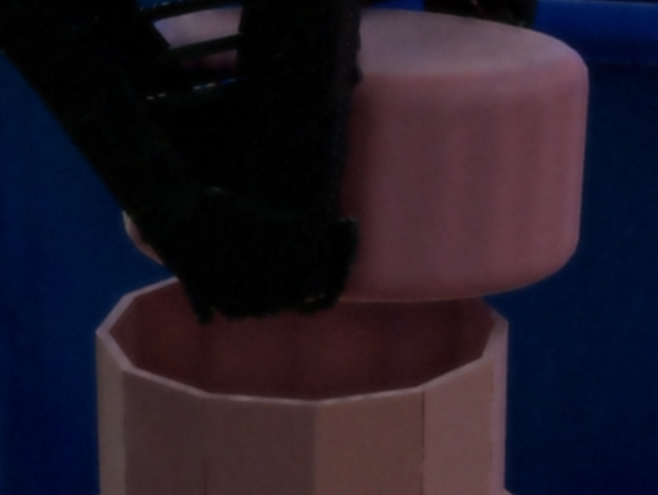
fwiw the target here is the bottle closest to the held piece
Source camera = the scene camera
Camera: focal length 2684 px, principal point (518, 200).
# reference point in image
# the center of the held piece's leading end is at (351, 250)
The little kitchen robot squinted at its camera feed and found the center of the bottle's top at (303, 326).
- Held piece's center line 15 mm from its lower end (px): (357, 126)
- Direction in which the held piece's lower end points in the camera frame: [-0.06, 0.98, 0.21]
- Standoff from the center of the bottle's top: 6.5 mm
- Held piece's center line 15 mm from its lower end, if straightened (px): (351, 129)
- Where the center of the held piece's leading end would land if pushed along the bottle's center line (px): (350, 301)

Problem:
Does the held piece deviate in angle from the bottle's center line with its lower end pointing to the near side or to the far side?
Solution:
Near side

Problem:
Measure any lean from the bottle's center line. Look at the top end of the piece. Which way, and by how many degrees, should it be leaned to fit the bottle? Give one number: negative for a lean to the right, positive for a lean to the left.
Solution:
+3°

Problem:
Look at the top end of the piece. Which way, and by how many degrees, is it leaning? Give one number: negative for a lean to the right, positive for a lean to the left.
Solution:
-3°

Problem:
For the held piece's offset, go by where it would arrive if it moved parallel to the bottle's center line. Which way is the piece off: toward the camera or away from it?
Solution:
Away from the camera, 8.3 mm.
